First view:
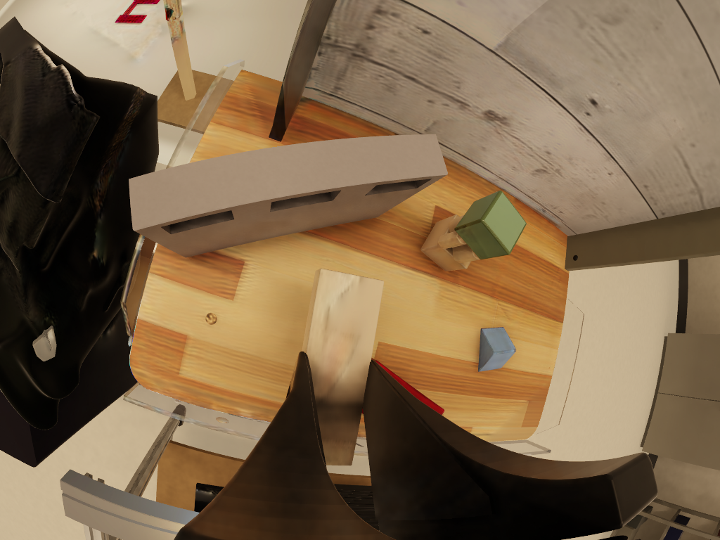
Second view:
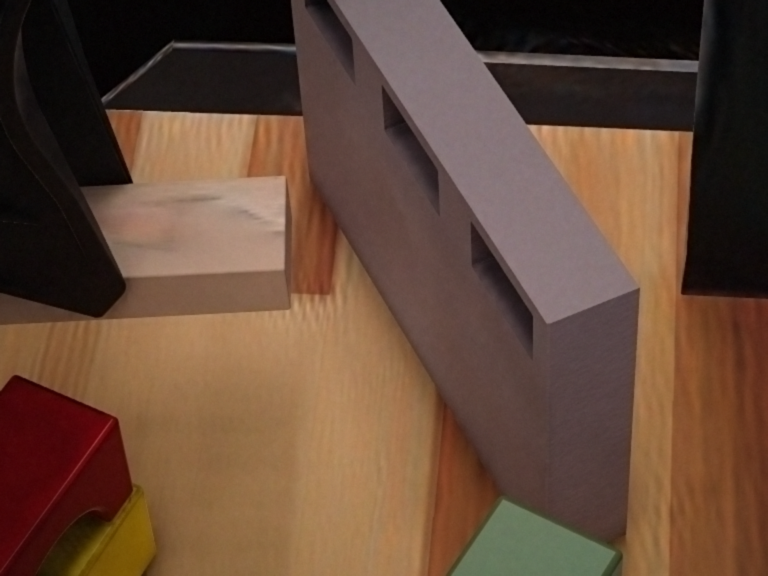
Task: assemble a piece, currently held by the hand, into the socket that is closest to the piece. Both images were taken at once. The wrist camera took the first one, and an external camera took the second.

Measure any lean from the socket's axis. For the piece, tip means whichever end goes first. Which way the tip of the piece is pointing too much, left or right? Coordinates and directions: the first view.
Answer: It points too much to the right.
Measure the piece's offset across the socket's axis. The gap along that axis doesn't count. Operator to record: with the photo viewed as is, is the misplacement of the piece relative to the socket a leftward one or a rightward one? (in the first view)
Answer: Rightward
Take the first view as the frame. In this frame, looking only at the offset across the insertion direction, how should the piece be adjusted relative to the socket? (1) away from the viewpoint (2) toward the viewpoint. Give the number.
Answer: 2
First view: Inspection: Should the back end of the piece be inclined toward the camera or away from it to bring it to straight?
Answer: The back end should be inclined 5° away from the camera.
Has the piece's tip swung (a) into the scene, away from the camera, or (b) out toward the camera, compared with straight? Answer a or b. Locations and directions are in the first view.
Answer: a
